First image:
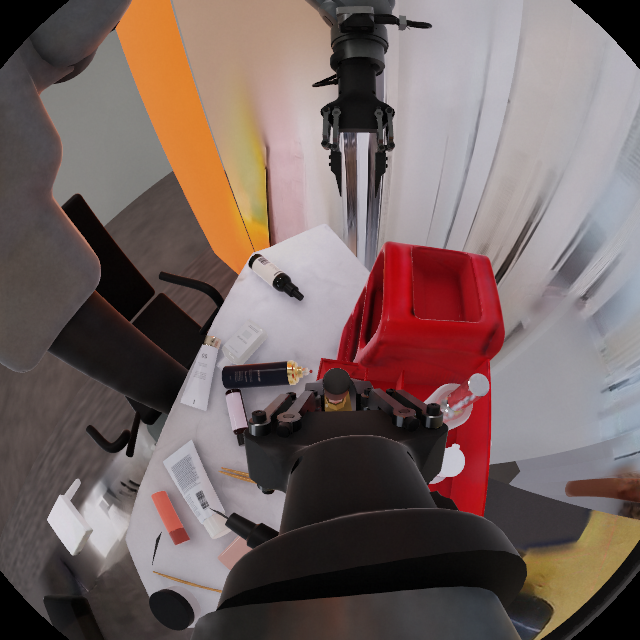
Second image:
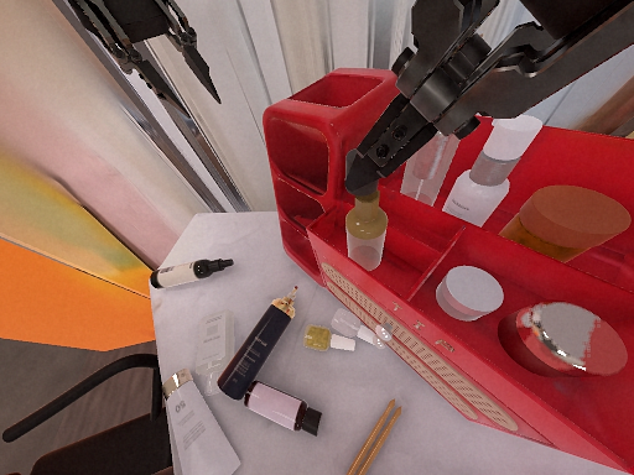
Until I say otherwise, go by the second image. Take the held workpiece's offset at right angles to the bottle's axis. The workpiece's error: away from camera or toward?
Away from the camera.
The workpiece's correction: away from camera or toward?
Toward the camera.
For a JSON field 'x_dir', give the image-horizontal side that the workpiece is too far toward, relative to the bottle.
left
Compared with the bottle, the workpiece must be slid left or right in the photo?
Right
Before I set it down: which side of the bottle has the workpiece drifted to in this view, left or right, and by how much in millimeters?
Left, 4.4 millimeters
